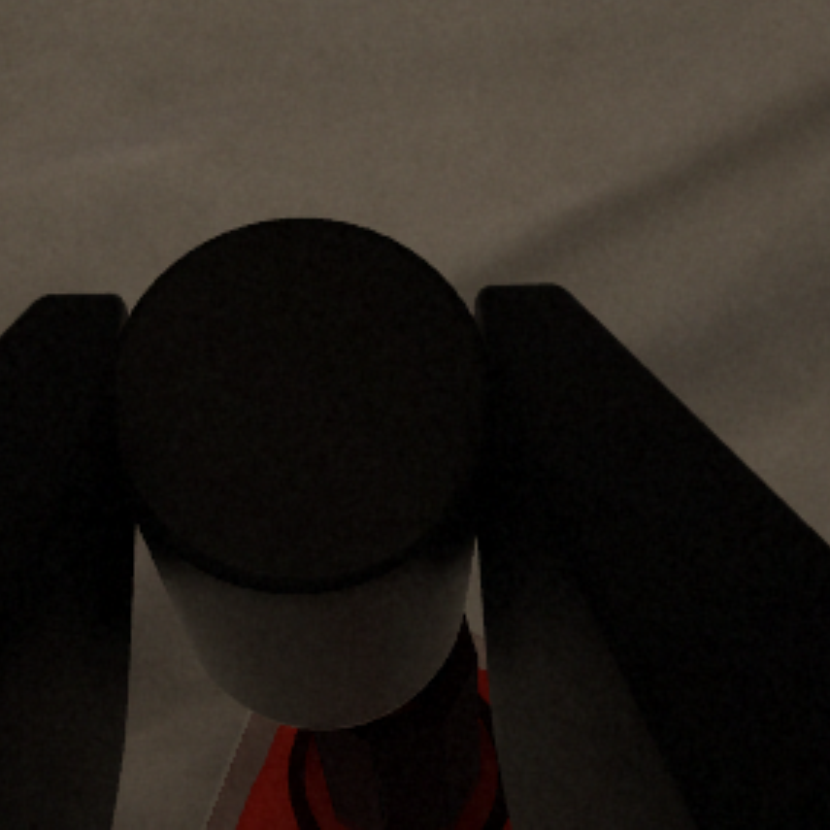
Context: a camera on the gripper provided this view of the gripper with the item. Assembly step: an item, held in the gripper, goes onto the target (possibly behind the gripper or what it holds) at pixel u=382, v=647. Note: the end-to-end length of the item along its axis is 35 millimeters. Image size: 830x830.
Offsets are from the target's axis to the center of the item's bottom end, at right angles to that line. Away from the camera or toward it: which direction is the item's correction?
Away from the camera.
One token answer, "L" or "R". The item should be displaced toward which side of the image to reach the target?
R
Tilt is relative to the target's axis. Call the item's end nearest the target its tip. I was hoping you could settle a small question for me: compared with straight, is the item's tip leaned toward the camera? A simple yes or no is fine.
No
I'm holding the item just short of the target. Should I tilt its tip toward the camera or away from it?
Toward the camera.
